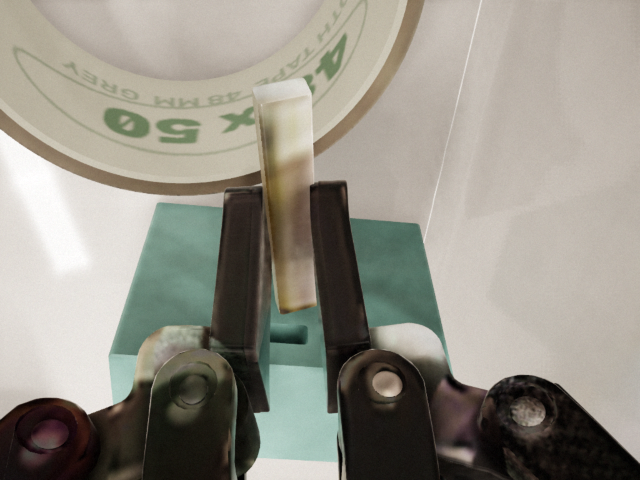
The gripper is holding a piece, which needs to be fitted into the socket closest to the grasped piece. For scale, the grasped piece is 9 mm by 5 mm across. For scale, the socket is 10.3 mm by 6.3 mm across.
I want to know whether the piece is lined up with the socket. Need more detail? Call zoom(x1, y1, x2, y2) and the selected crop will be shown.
zoom(210, 210, 410, 410)
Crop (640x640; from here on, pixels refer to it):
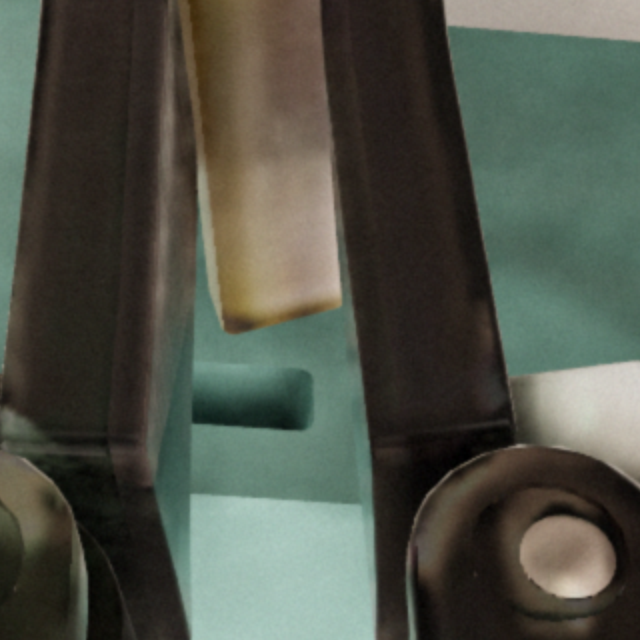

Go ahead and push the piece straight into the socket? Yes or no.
No. Tilt the piece's rear end 6 degrees right and 14 degrees away from the camera, pivoting on its leading end. Turn it 17 degrees clockwise, as seen from its rear end. Move the piece 2 mm left and 3 mm towards the camera. Then slide it straight in.

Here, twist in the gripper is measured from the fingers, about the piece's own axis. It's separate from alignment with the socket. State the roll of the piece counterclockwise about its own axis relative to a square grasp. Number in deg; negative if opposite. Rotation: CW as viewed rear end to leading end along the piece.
15
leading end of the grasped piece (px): (277, 296)
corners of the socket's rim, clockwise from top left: (169, 359), (313, 369), (313, 431), (164, 421)
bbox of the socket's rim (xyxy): [164, 359, 313, 431]
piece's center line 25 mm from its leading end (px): (260, 64)
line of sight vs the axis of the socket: 46 degrees
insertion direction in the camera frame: [-0.11, 0.80, 0.59]
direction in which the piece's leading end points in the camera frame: [0.02, 0.64, 0.77]
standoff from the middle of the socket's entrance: 7 mm
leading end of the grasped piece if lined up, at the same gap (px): (248, 324)
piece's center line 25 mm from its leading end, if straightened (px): (313, 0)
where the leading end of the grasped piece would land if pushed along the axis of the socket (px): (269, 366)
